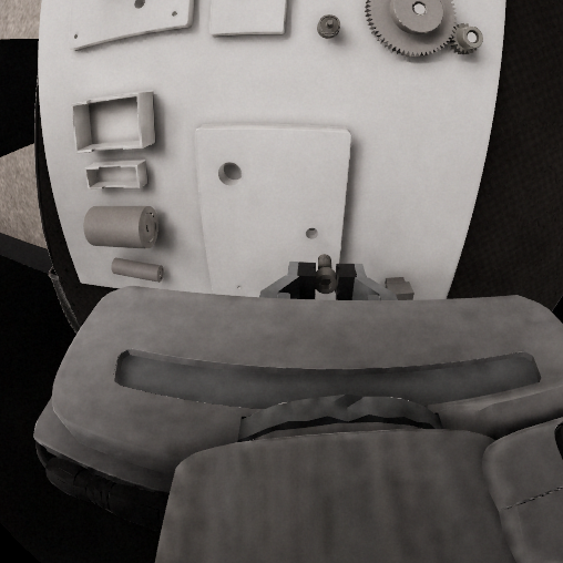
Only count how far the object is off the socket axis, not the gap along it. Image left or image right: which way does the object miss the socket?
Image right
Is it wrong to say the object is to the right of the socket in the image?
No
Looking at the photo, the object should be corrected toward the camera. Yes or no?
No
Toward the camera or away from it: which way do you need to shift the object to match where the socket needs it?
Away
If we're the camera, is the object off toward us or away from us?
toward us
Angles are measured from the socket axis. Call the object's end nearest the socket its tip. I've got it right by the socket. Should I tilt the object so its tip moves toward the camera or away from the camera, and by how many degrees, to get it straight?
Tip toward the camera, 4°
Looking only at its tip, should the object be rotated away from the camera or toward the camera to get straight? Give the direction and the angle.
Toward the camera, 4°
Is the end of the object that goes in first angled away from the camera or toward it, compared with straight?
away
